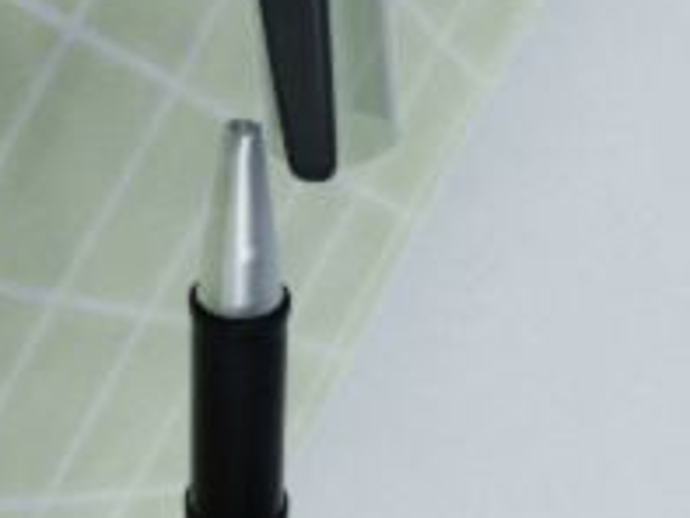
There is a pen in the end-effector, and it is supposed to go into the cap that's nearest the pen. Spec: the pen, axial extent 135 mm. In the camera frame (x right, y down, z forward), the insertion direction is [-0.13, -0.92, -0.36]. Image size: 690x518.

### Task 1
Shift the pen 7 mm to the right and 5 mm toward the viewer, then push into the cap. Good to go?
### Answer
Not yet. Swing the pen's back end 8 deg to the right, pivoting on its leading end. Then make that move, and push it straight in.
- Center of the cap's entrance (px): (333, 138)
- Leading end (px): (242, 125)
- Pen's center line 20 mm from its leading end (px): (238, 342)
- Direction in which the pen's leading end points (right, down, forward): [0.00, -0.93, -0.38]
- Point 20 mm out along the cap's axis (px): (356, 366)
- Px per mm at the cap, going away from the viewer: 5.9
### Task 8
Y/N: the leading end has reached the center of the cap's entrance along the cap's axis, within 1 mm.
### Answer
Yes
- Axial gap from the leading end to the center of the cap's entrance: 1 mm
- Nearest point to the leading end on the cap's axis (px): (333, 144)
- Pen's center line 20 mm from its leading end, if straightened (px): (270, 342)
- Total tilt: 8 deg
